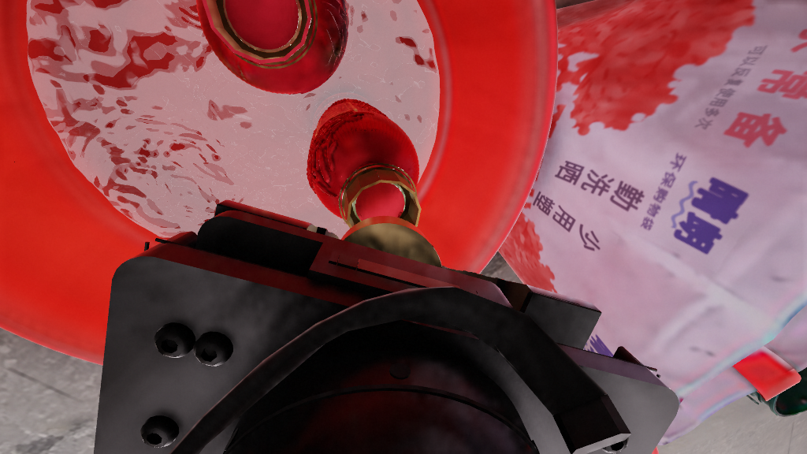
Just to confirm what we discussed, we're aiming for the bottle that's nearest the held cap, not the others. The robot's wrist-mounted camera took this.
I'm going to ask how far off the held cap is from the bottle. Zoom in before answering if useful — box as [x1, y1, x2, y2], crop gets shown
[270, 140, 470, 340]
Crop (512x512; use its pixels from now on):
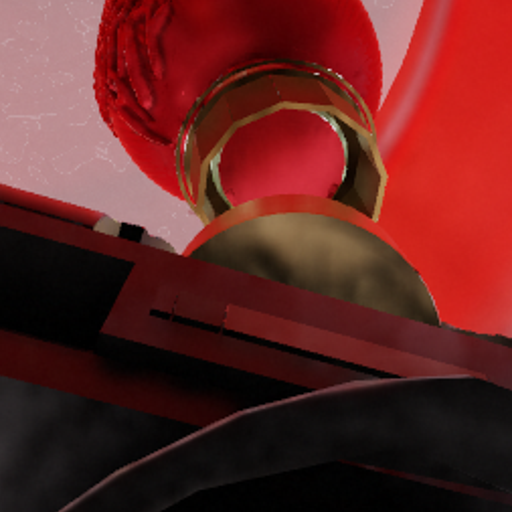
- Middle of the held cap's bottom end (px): (292, 320)
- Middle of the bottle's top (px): (293, 193)
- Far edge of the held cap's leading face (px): (333, 433)
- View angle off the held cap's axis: 17.1 deg
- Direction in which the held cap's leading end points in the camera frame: [-0.07, -0.19, 0.98]
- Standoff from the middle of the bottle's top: 3.53 cm
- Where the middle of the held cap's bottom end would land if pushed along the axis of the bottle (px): (263, 230)
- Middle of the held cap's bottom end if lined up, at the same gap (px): (328, 276)
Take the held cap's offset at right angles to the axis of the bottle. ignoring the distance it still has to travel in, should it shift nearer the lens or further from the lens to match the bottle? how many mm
nearer the lens, 6.1 mm
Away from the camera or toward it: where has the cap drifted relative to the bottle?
Away from it
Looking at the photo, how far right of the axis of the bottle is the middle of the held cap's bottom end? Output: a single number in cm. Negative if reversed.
-0.90
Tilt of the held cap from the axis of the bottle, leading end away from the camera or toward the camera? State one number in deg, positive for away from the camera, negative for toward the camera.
19.2
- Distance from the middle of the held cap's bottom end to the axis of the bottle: 1.09 cm
